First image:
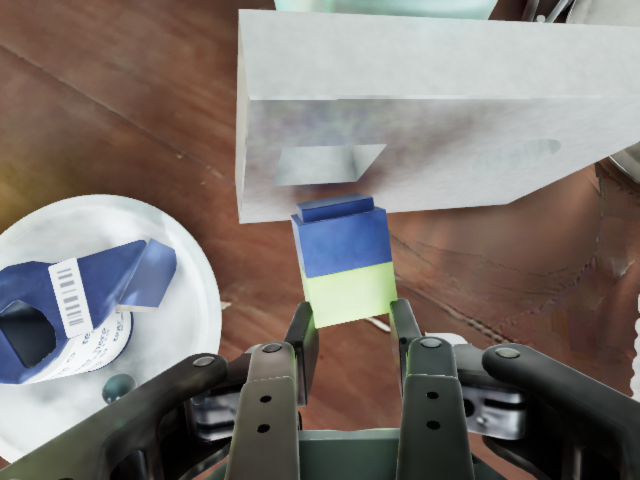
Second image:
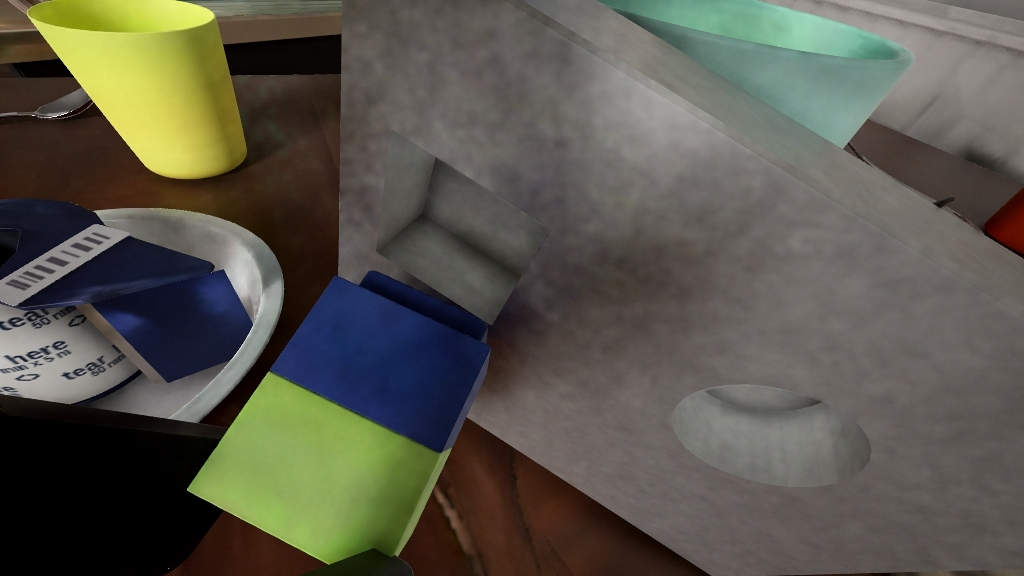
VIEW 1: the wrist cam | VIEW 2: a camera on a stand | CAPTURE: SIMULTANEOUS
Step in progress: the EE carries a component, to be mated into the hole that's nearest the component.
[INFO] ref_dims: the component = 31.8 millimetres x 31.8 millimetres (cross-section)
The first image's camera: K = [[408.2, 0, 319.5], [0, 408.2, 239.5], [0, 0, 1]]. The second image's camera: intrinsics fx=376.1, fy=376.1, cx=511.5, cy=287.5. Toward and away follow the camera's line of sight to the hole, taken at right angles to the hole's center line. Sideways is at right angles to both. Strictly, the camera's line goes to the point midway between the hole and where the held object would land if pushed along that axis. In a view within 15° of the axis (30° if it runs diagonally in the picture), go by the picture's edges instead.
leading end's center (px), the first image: [332, 200]
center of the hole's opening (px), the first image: [325, 166]
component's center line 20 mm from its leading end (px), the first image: [340, 250]
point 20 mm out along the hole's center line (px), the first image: [332, 221]
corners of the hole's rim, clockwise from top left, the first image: [283, 147], [387, 144], [356, 181], [272, 186]
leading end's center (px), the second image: [433, 313]
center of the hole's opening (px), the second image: [448, 242]
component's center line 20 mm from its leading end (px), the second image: [386, 397]
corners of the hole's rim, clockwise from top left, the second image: [391, 128], [550, 228], [491, 325], [375, 251]
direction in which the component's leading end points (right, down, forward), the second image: [0.40, -0.84, 0.36]
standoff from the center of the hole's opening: 8 mm
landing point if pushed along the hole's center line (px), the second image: [453, 290]
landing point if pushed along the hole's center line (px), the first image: [329, 179]
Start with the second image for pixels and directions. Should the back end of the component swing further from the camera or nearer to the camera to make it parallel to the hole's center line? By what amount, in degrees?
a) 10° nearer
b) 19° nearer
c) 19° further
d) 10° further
b
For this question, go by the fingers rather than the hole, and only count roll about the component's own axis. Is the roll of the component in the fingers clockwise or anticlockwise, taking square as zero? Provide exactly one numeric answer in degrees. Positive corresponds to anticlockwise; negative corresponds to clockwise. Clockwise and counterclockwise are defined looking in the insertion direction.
-14
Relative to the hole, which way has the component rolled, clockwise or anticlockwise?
anticlockwise
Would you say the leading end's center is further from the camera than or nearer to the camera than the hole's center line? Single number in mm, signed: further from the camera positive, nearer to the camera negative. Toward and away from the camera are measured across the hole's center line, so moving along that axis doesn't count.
12
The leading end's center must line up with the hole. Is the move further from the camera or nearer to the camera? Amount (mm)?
nearer, 12 mm
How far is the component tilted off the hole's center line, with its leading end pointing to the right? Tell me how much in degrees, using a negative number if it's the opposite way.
-12
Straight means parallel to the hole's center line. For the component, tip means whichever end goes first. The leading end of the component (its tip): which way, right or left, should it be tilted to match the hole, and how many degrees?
Right, 12°
